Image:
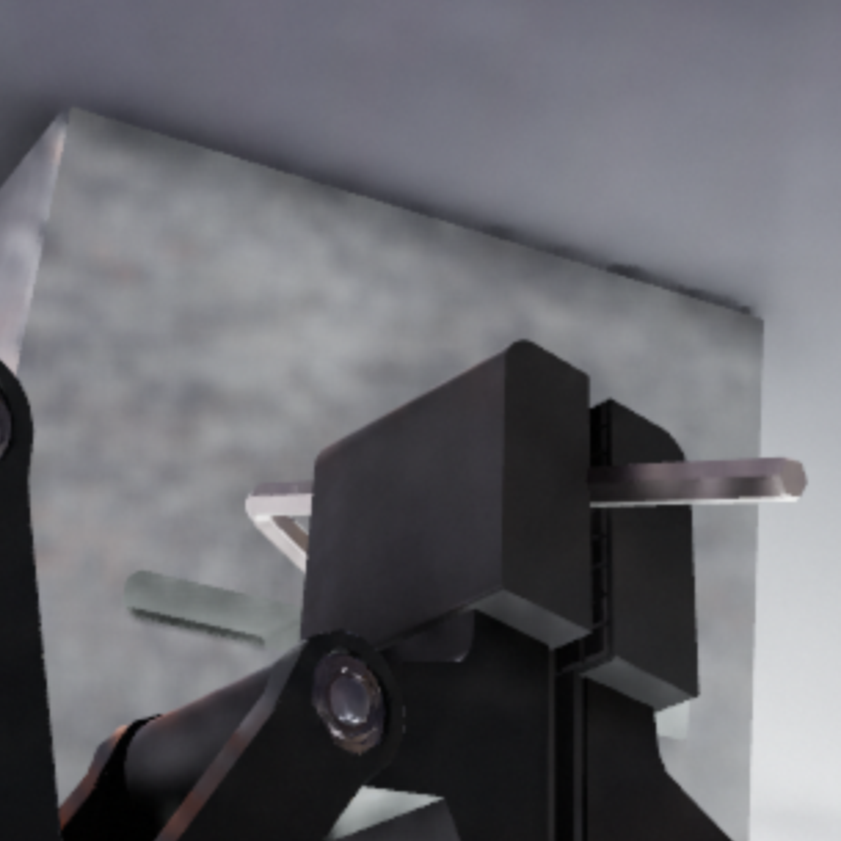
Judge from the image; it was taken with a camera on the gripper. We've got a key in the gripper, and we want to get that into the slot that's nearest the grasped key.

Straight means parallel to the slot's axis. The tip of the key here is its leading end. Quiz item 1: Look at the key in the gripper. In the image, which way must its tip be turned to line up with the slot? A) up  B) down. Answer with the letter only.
B
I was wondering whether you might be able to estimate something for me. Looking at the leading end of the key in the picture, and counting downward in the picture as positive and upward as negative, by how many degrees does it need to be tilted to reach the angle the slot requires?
+15°
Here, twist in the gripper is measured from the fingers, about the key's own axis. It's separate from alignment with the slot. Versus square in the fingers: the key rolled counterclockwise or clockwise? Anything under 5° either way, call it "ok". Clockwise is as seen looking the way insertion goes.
clockwise
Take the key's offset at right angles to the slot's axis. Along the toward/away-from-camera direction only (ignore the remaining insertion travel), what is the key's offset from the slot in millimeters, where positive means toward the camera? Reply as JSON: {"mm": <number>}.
{"mm": 2.9}
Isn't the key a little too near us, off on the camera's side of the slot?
Yes
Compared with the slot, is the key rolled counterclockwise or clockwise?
clockwise
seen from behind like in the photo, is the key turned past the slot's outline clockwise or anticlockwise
clockwise
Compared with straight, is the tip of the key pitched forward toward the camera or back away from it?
The tip is pitched forward toward the camera.
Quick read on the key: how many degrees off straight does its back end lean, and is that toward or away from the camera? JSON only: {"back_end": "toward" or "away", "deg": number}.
{"back_end": "away", "deg": 6}
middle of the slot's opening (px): (222, 612)
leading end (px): (307, 562)
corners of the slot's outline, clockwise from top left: (128, 566), (321, 611), (315, 657), (119, 614)
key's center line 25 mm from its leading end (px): (518, 563)
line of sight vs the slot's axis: 24°
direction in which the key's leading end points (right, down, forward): [-0.60, 0.17, 0.78]
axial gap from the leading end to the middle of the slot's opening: 25.5 mm
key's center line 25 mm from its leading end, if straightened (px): (454, 487)
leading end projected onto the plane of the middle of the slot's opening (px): (192, 620)
